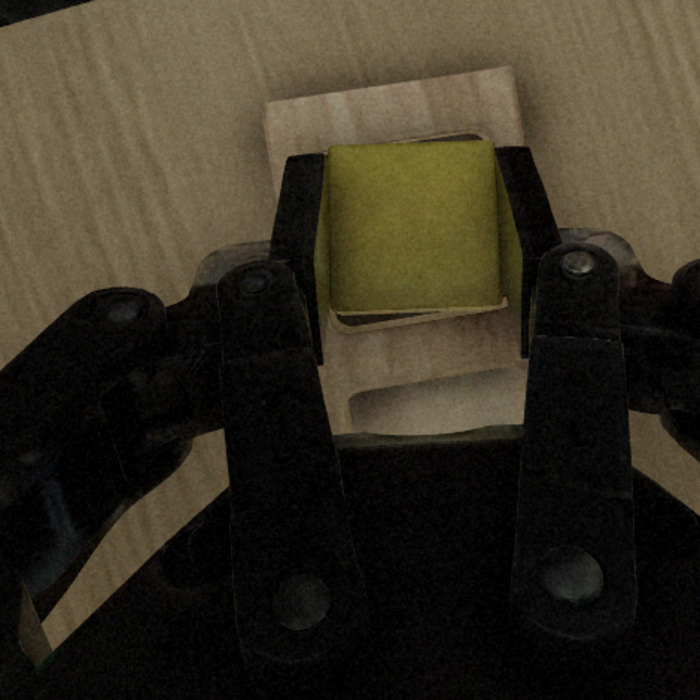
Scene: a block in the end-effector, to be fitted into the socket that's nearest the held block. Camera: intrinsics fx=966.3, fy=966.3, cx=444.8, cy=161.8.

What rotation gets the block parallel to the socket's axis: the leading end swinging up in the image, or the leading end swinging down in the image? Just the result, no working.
Up
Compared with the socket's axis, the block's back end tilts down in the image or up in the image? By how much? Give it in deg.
Up, 9.0 degrees
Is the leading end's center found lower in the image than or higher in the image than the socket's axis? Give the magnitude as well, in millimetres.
Lower, 0.4 mm
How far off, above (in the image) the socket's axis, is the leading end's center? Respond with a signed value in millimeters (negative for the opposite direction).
-0.4
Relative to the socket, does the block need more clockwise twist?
No.
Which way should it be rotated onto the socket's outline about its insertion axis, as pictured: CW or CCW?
CCW
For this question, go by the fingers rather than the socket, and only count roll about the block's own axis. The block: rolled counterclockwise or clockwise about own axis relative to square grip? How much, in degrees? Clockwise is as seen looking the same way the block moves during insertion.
Clockwise, 1.0 degrees
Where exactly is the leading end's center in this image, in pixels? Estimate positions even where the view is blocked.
[414, 235]
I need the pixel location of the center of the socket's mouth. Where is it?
[410, 231]
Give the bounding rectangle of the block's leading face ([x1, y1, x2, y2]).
[334, 157, 495, 315]
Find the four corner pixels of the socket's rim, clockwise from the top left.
[302, 154], [490, 126], [518, 307], [330, 338]
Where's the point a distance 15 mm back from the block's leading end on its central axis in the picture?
[414, 225]
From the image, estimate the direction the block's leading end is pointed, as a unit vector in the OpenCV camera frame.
[-0.03, 0.20, 0.98]
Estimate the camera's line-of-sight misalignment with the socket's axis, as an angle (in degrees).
2.0 degrees
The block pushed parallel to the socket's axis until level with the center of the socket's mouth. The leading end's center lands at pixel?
[413, 233]
